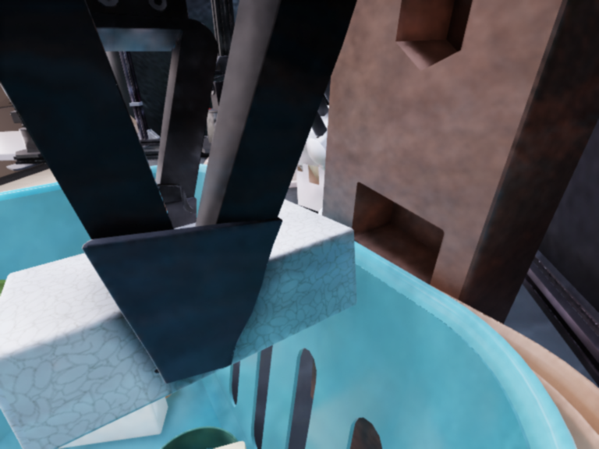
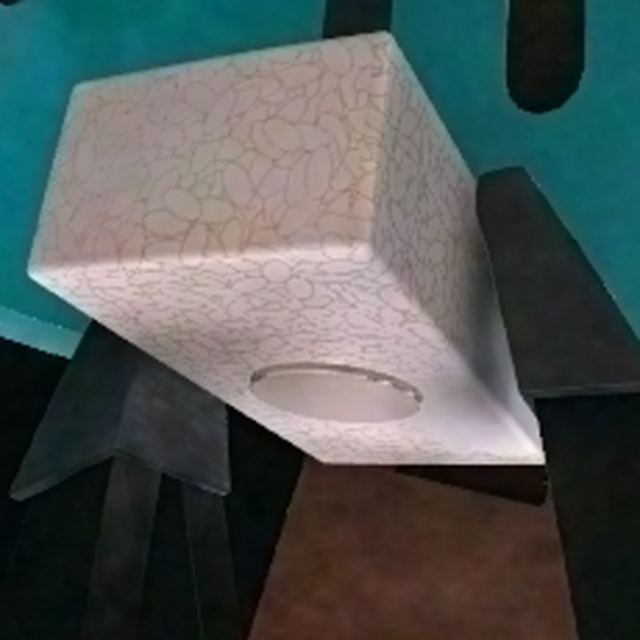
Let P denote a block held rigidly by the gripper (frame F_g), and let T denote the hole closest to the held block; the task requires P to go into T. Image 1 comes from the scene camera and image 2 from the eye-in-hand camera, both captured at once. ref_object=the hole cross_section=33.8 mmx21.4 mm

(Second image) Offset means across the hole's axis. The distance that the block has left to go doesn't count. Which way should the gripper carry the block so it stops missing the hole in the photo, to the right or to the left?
It should carry it to the left.
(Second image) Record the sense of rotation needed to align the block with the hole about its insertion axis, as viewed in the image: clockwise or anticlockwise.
clockwise
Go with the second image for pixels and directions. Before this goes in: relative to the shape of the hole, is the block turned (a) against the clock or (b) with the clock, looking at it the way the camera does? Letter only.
a
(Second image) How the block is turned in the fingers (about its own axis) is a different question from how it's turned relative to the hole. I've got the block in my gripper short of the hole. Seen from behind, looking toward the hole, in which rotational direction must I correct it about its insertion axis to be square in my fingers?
Counter-clockwise
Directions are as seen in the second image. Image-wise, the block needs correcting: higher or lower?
Higher
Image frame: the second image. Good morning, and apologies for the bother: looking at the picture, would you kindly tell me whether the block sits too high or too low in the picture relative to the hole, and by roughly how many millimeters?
Too low, by 3.0 mm
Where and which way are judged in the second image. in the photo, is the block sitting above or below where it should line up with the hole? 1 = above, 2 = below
2
